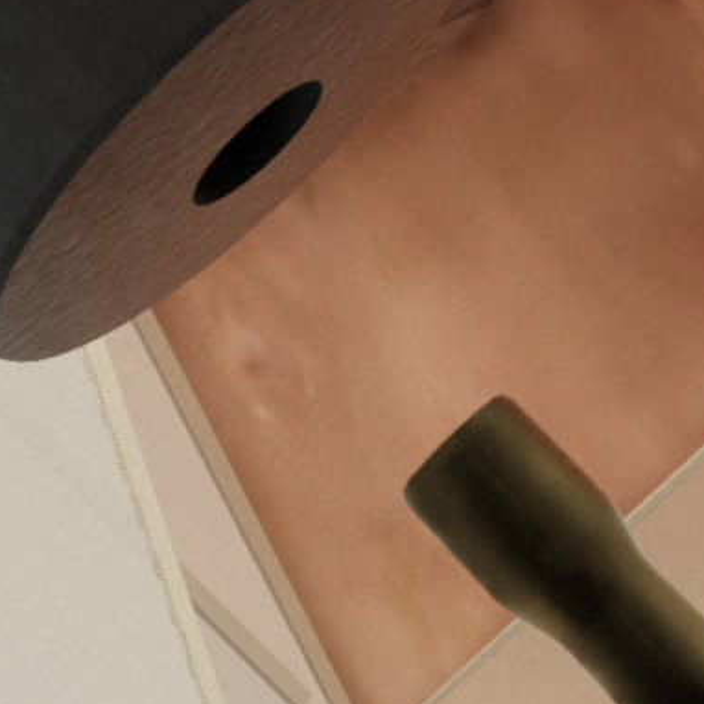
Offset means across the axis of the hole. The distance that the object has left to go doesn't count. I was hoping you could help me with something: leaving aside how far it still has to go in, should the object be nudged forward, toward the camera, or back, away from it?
back
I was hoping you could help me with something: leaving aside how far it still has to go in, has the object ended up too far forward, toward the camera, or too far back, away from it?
forward
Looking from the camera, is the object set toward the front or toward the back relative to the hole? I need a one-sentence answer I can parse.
It is set toward the front.
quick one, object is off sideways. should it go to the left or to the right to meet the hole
to the right
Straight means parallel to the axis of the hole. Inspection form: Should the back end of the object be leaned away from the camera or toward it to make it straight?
The back end should be leaned 13° away from the camera.
